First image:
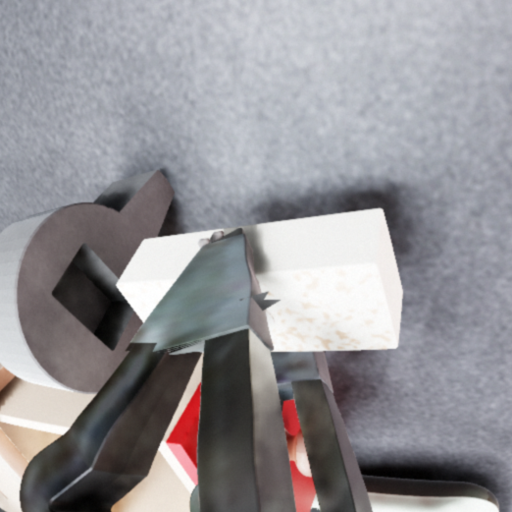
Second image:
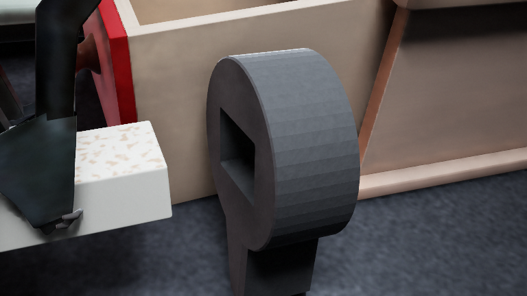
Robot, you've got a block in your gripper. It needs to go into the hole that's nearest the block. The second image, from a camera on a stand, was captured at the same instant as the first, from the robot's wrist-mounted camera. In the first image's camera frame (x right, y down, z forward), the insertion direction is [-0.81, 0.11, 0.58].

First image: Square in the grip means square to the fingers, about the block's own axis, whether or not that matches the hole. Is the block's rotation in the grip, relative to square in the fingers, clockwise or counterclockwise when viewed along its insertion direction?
Clockwise
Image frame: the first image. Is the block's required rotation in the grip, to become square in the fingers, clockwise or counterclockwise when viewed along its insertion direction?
Counterclockwise
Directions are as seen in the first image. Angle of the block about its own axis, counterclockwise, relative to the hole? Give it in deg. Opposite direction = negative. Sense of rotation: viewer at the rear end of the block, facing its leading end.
-5
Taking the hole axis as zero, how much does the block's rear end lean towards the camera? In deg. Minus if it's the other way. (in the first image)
-6
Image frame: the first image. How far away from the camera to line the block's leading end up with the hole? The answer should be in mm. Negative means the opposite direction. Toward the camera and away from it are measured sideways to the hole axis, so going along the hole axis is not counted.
-0.6
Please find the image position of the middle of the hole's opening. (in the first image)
x=98, y=297
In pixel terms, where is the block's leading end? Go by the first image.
x=153, y=295
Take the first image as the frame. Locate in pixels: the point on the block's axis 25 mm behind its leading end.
x=222, y=292
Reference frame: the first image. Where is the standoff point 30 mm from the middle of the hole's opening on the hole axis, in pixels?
x=160, y=295
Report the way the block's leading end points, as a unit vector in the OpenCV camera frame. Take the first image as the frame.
[-0.86, 0.11, 0.50]
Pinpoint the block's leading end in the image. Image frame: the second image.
x=161, y=167
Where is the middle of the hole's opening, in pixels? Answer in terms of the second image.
x=236, y=154
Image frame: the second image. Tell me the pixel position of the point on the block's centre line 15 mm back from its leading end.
x=115, y=175
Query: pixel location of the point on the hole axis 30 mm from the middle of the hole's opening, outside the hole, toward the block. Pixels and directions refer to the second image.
x=150, y=168
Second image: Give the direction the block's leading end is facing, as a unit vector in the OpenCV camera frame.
[0.95, -0.17, 0.27]
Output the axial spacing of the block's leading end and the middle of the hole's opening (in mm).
26.3
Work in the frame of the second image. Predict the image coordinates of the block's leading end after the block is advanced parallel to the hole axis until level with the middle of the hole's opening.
x=235, y=155
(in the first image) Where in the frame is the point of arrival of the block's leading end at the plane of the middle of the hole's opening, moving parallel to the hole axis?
x=99, y=297
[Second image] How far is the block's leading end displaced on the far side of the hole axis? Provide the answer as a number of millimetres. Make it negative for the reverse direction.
0.5
